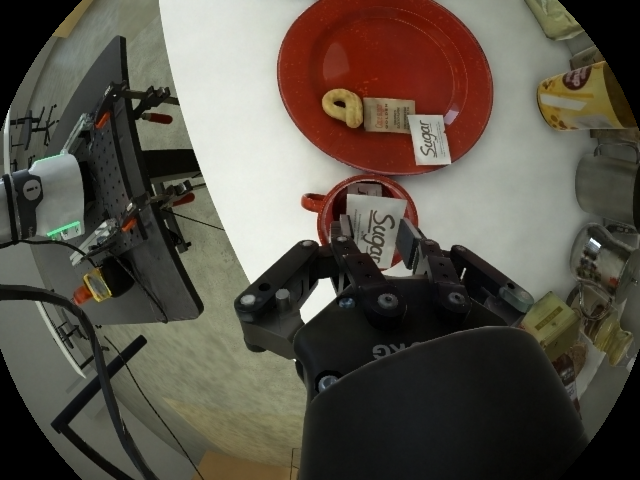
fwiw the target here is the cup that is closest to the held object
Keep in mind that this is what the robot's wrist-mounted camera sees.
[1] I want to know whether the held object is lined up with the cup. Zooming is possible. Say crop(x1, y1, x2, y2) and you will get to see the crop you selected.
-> crop(280, 130, 450, 300)
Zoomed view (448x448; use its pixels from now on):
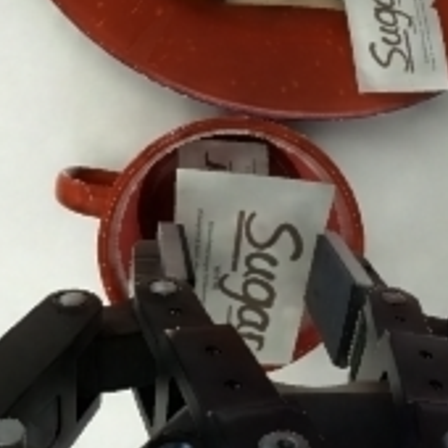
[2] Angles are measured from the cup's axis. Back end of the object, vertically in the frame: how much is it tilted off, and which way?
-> 15°, down
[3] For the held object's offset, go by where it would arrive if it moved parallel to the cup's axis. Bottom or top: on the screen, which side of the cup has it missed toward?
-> top
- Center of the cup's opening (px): [232, 255]
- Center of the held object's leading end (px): [238, 279]
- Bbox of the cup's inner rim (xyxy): [108, 128, 355, 370]
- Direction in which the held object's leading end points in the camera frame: [0.12, -0.55, 0.83]
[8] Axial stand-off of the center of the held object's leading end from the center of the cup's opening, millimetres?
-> Unclear at this size: probably 17 to 38 mm. A closer look would settle it.
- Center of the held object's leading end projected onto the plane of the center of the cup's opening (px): [233, 250]
